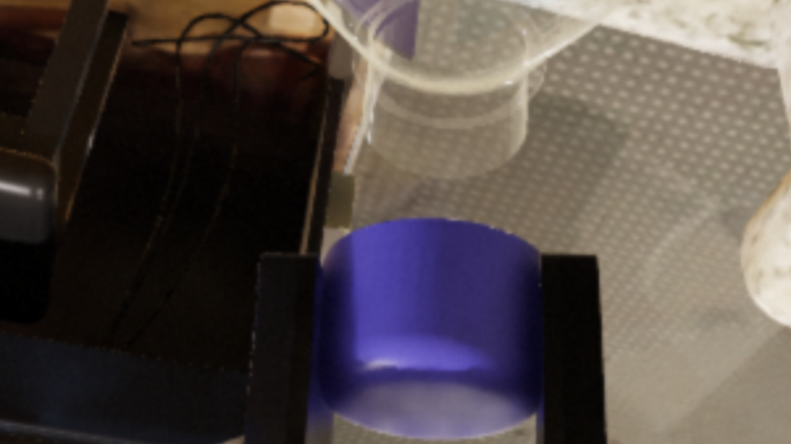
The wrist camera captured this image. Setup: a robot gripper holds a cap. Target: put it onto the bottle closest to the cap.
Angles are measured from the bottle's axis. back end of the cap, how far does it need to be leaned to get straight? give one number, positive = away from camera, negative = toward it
-8°

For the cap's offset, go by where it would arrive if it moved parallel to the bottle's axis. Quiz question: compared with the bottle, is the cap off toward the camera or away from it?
Toward it

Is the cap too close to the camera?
Yes.
